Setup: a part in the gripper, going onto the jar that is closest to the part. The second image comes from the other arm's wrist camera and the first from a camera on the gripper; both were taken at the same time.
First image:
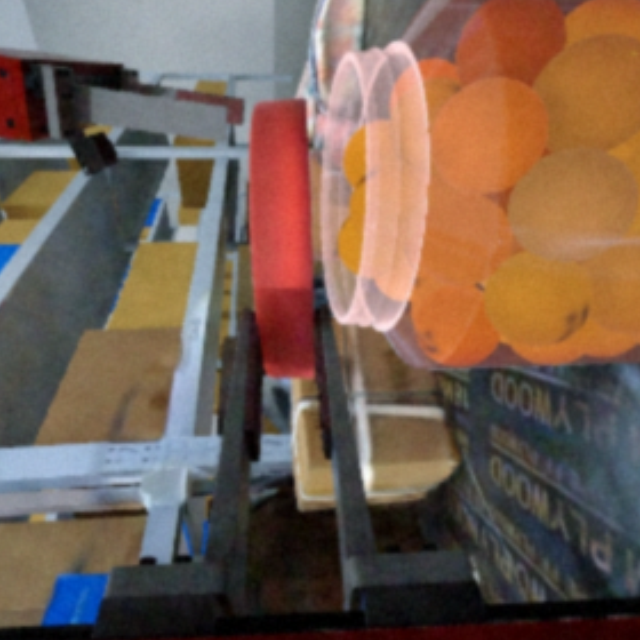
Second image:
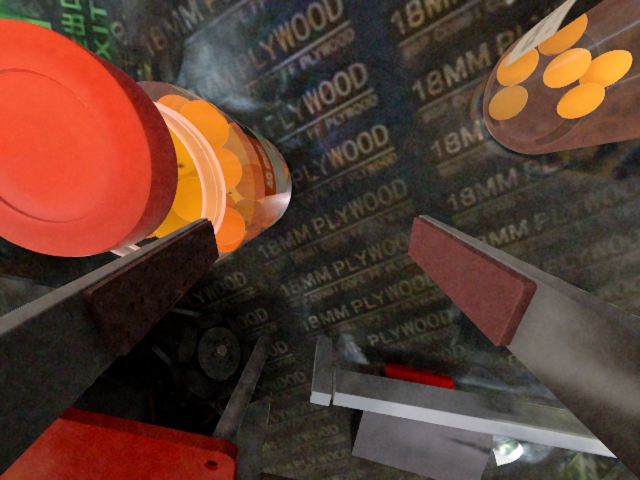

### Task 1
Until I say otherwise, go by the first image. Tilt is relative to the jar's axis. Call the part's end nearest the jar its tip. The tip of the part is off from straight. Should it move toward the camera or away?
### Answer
away
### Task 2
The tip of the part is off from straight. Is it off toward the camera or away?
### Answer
toward
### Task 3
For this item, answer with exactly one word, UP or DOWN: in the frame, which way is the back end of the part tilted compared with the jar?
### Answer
DOWN
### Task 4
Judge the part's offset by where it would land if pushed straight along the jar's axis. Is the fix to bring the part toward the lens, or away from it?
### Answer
Away from the lens, 6.6 mm.
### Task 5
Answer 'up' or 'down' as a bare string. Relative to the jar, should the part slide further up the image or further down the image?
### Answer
up
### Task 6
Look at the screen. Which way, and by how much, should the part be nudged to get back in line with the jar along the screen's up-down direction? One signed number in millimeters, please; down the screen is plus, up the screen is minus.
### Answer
-22.1 mm
